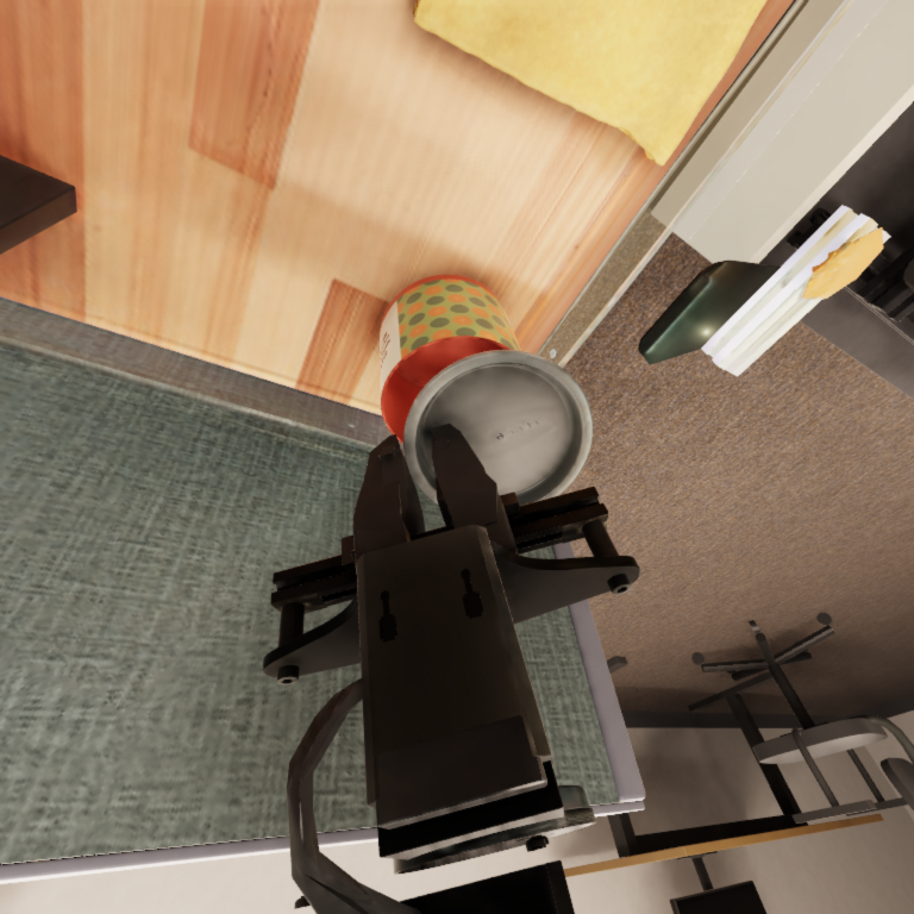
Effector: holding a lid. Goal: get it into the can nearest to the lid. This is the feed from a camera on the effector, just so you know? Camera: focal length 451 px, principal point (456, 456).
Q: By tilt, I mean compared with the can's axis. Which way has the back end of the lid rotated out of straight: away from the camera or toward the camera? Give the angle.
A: Toward the camera, 16°
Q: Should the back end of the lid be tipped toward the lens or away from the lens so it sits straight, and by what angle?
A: Away from the lens, 16°
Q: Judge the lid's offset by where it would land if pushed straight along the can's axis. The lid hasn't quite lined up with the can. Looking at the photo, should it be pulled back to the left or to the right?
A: It should be pulled back to the left.
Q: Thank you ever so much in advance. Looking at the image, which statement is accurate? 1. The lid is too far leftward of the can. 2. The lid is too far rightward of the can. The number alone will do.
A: 2
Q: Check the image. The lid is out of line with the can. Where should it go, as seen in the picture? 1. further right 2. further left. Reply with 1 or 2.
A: 2
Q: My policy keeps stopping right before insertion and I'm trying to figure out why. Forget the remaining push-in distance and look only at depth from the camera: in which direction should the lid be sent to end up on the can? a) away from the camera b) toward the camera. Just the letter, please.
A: a
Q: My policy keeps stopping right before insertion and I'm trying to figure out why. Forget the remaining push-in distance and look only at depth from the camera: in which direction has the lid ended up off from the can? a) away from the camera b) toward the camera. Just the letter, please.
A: b
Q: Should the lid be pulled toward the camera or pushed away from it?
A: pushed
